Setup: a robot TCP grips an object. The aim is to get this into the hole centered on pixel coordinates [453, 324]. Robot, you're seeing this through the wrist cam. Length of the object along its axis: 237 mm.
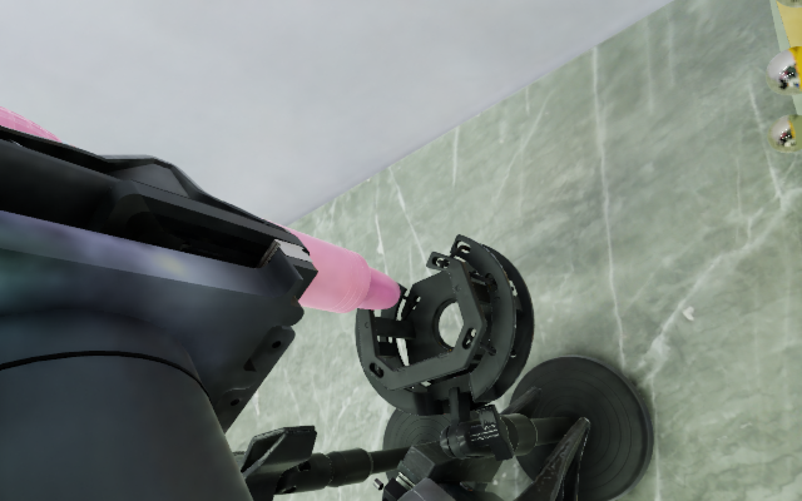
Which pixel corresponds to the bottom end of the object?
x=389, y=294
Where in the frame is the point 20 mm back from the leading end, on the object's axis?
x=366, y=287
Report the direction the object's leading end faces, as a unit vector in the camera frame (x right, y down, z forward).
[0.59, 0.23, 0.77]
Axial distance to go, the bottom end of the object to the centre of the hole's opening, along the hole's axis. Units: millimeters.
45.4 mm
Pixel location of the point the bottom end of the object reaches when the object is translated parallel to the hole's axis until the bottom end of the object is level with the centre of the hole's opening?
x=432, y=305
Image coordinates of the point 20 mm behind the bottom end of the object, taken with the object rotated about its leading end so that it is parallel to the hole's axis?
x=366, y=288
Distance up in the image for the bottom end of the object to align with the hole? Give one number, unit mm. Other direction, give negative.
-8.5
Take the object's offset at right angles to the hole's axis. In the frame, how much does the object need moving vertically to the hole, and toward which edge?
8.5 mm, toward the bottom edge
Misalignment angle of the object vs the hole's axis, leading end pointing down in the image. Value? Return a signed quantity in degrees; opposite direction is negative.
1
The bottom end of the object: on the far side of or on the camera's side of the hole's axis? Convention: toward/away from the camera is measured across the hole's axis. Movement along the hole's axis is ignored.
Far side
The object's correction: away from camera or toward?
Toward the camera.
